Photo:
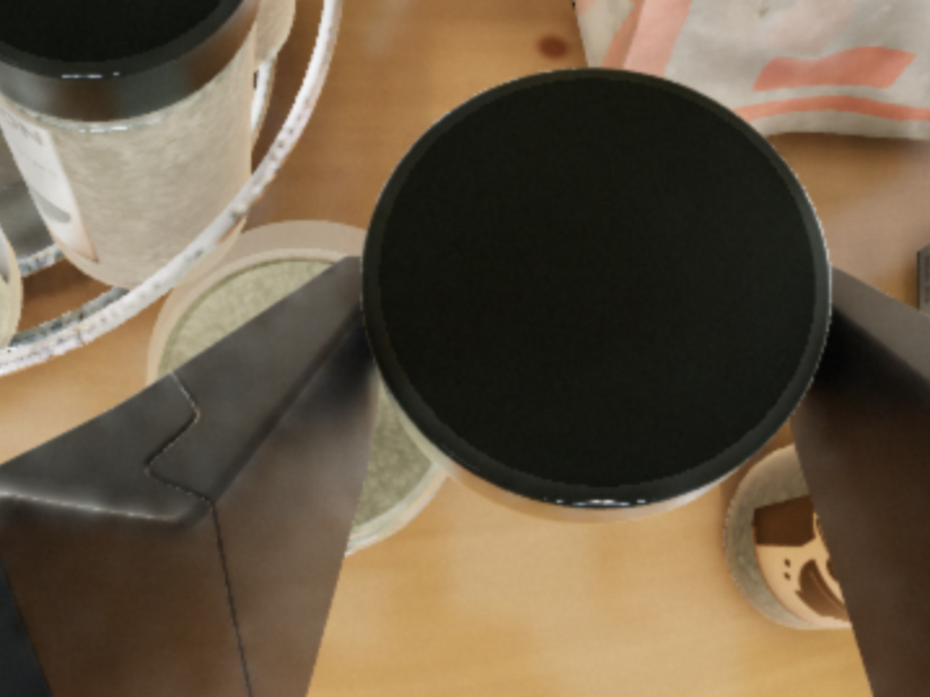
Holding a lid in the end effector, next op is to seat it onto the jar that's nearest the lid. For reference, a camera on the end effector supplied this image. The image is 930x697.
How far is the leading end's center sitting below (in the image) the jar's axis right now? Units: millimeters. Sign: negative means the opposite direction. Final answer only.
-2.5

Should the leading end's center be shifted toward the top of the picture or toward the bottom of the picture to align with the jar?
Down

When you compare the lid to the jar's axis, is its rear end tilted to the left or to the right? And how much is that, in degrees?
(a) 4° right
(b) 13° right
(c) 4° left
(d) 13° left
d

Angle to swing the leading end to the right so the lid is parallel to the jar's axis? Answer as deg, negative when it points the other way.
-13

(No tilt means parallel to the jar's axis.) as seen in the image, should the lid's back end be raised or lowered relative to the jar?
it should be lowered.

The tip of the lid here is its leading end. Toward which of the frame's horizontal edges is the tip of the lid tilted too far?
Toward the bottom edge

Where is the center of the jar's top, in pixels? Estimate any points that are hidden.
(307,394)

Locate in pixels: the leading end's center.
(589,309)

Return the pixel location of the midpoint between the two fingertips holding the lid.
(563,306)

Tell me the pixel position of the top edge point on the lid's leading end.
(577,121)

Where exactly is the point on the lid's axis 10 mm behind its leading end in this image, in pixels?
(599,275)

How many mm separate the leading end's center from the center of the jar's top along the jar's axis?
Hard to tell when looking along the axis: about 35 to 50 mm. A look from the side would help.

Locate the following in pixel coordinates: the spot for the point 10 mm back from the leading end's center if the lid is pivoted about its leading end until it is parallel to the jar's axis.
(622,279)

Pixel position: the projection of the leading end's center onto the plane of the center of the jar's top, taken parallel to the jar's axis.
(500,386)
